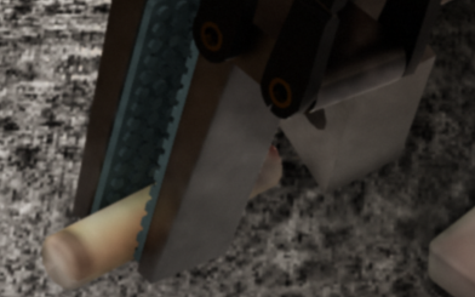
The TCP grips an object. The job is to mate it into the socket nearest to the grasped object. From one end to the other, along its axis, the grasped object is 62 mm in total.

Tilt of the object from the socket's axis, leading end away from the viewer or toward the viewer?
Away
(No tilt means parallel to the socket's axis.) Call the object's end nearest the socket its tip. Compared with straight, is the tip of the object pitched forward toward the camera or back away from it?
The tip is pitched back away from the camera.
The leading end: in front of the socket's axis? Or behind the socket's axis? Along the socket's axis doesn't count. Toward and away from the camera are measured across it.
In front
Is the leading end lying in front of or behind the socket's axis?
In front
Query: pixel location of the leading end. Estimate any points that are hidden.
[266, 158]
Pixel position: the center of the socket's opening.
[309, 102]
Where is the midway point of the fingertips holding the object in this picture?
[153, 220]
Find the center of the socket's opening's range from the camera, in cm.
55.2 cm
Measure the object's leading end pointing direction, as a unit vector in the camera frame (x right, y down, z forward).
[0.76, -0.37, 0.54]
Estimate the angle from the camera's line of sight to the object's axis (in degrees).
55°
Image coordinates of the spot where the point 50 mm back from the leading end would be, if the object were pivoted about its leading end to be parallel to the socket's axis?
[76, 253]
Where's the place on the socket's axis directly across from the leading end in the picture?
[248, 133]
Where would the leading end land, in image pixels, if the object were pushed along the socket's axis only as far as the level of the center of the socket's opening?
[328, 127]
